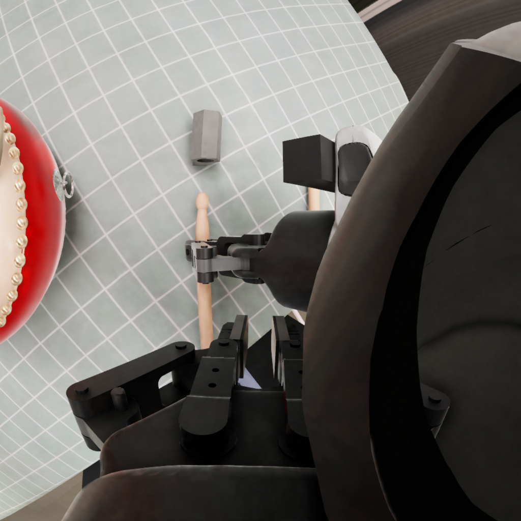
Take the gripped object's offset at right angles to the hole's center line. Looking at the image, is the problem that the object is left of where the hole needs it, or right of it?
It's left of it.
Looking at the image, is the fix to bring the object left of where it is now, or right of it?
The fix is to bring it right.
